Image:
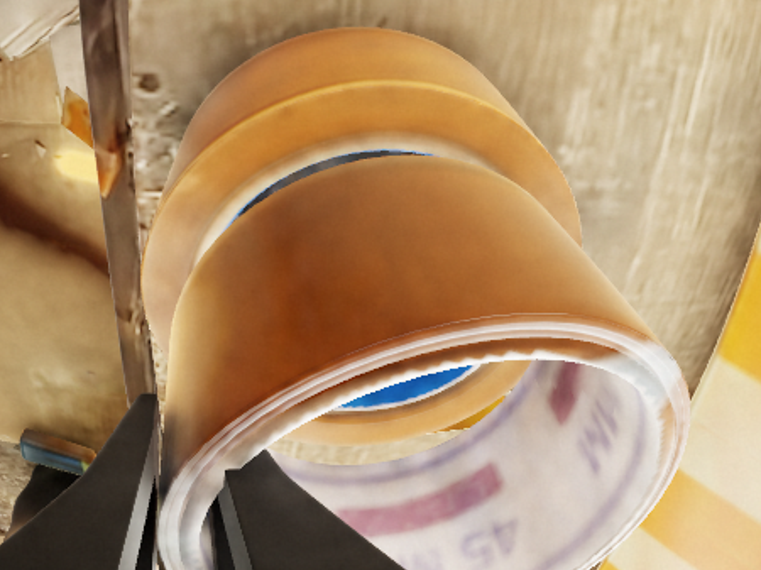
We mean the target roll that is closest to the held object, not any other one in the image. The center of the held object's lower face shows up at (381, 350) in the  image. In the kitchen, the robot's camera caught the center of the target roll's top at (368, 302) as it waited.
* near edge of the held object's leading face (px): (347, 160)
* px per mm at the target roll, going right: 4.3
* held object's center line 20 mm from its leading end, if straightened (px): (392, 421)
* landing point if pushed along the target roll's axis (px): (372, 297)

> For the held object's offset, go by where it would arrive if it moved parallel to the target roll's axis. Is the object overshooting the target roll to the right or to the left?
right

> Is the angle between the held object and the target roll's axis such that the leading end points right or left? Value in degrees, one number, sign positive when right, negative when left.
-4

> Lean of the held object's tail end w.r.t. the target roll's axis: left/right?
right

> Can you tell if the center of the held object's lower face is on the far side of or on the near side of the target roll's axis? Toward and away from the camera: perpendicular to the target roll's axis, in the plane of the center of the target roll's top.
near side

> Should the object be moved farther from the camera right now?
Yes
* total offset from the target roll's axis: 1.7 mm
